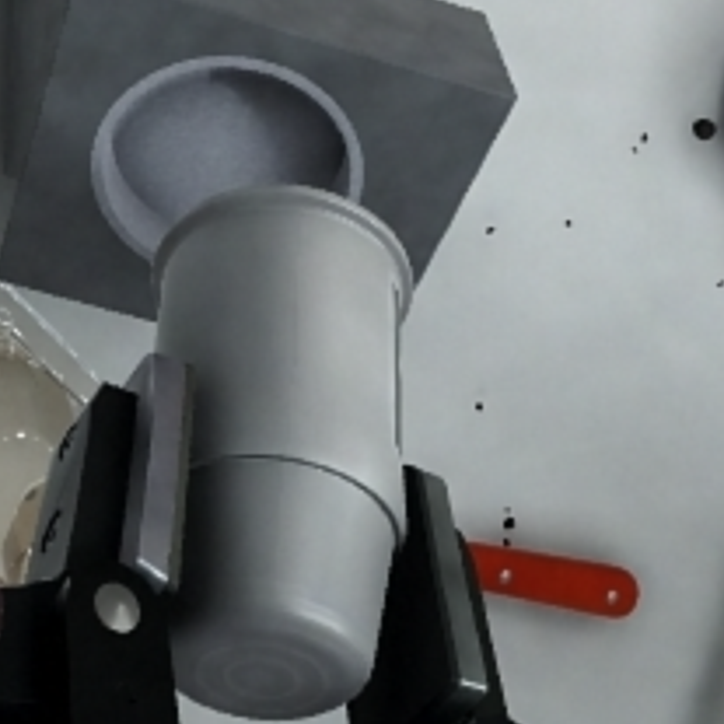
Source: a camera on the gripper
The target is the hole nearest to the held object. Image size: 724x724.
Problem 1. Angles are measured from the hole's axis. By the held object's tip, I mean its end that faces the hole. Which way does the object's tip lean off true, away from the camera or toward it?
Toward
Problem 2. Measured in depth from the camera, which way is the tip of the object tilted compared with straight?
Toward the camera
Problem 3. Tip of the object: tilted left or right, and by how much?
Right by 3°
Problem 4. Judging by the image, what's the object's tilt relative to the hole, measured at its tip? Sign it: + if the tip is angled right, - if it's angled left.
3°
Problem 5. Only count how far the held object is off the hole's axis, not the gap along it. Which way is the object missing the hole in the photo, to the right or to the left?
It's missing it to the right.
